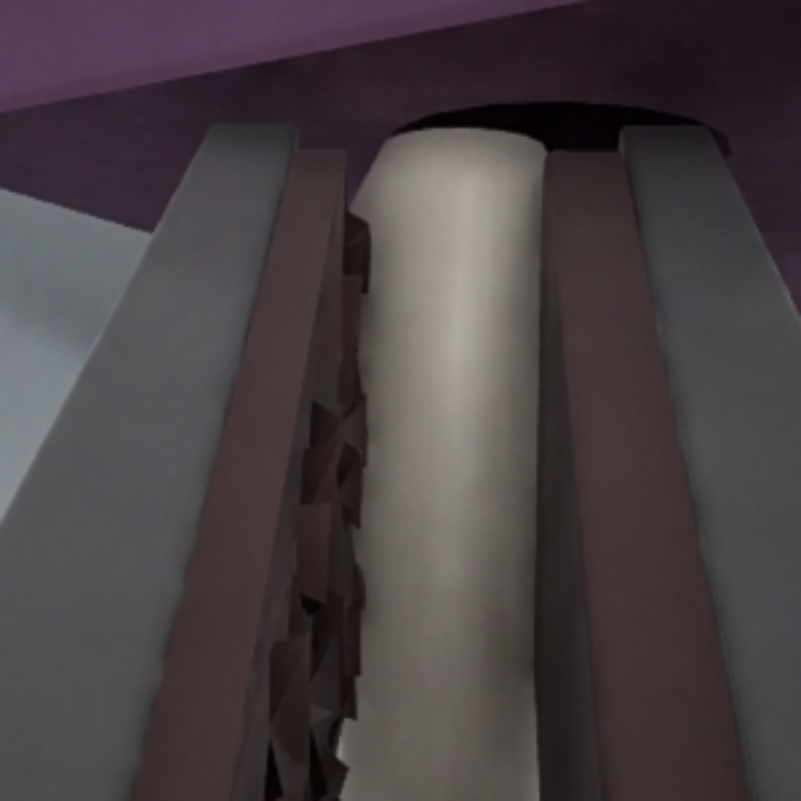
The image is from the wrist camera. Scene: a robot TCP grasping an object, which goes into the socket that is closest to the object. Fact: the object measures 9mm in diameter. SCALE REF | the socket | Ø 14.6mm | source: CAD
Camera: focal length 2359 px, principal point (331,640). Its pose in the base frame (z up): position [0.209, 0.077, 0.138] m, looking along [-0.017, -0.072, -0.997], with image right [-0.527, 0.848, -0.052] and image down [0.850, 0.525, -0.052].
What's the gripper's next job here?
Shift the object 4 mm right and 3 mm away from the camera. Then slide it straight in.
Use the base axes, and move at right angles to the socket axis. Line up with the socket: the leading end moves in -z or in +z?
-z
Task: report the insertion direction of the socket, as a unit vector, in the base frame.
[-0.87, -0.50, 0.00]
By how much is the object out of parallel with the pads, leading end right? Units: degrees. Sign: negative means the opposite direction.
0.9
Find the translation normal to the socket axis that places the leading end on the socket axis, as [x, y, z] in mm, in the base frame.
[-2.0, 3.4, -3.4]
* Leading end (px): (464,136)
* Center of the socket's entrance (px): (556,150)
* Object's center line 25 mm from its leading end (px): (444,740)
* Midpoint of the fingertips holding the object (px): (454,376)
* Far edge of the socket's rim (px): (552,192)
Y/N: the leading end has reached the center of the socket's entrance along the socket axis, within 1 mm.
Yes
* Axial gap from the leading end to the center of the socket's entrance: 0 mm
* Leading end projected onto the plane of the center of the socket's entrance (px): (464,127)
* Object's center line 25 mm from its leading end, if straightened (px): (446,741)
